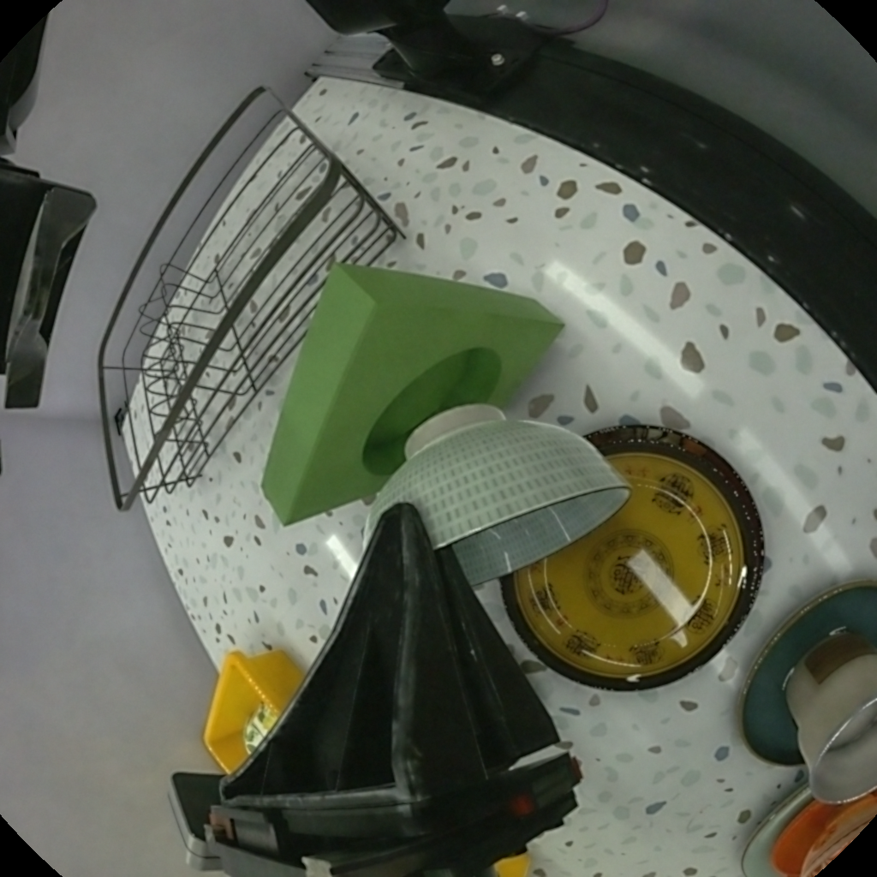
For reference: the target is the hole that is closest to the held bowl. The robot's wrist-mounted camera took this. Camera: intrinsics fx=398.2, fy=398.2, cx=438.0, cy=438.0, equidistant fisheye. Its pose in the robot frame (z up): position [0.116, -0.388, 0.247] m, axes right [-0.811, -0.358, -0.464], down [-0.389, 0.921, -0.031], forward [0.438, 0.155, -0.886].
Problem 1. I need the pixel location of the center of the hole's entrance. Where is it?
[436, 416]
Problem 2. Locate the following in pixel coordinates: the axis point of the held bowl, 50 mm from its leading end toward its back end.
[496, 538]
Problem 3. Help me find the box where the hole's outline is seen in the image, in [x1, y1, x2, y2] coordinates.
[362, 347, 501, 475]
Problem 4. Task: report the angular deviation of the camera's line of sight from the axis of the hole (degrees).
67°
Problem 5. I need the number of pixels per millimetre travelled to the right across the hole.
2.2
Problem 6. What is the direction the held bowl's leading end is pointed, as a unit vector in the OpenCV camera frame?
[-0.31, -0.82, 0.48]
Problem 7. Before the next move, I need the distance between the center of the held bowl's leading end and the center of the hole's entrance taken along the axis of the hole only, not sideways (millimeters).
13.6 mm
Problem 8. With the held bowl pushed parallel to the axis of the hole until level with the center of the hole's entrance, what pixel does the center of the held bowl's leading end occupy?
[436, 415]
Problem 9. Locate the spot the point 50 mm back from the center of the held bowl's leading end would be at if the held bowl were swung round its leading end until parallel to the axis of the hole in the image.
[529, 520]
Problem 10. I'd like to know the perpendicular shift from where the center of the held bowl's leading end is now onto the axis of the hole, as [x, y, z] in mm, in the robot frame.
[0.2, 0.4, -0.1]
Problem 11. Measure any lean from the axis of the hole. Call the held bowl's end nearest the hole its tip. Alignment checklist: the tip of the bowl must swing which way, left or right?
left
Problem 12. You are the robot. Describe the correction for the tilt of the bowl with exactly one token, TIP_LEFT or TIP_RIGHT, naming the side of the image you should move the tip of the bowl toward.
TIP_LEFT
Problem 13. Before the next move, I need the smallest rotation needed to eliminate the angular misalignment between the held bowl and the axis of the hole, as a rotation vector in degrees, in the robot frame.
[-6, -14, 14]
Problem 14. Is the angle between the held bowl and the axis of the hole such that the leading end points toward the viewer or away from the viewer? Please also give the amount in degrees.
Away, 10°
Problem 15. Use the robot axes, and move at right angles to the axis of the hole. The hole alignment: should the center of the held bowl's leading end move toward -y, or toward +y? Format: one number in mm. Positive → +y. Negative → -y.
0.4
